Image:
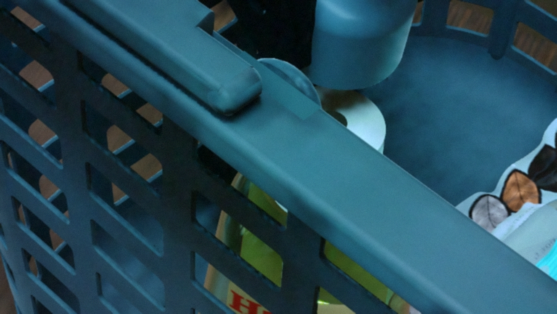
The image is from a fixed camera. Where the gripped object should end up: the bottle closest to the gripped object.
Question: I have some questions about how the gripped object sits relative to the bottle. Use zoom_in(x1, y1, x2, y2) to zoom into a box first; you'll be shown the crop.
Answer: zoom_in(180, 0, 450, 270)
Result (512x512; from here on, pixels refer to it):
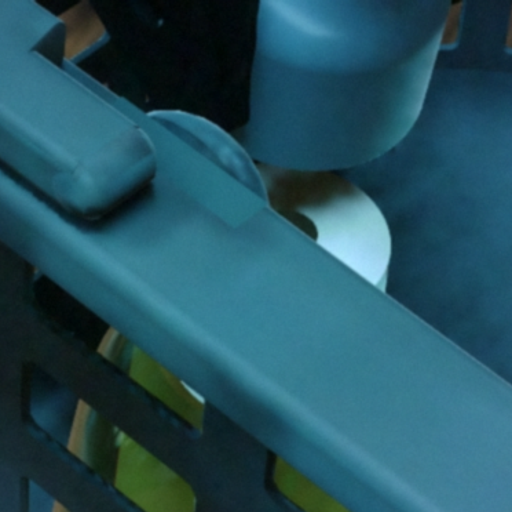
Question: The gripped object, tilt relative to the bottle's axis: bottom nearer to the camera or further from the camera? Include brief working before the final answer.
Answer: If it were straight, the gripped object would be seen about 46° from end-on
It's seen about 41° from end-on
Its back end leans 46 - 41 = 5° nearer to the camera, so its bottom points further from the camera
=> further
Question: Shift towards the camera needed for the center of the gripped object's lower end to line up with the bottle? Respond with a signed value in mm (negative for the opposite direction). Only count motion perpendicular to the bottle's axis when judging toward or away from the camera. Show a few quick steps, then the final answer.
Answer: Bottom at [297, 68], bottle at [288, 232]
Gap along the axis ≈ 19.1 mm
Pushed straight on, it lands at [282, 170]
Its miss has a component of 60.6 px further from the camera
Scale that way ≈ 5.42 px/mm
Offset = 60.6 / 5.42 = 11.2 mm
=> 11.2
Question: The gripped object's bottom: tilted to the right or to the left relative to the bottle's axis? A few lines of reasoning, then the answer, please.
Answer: Bottom at [297, 68]
10 mm back along its center line: [310, 19]
If it were straight, that would be at [304, 13]
The difference has a component of 6.3 px to the right
At about 7.8 px/mm, that's 6.3 / 7.8 = 0.8 mm
Its back end leans asin(0.8 / 10) = 5° that way, so its bottom points to the left
=> left
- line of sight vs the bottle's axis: 43°
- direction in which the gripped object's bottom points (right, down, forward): [-0.15, 0.58, 0.80]
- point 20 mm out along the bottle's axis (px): [304, 126]
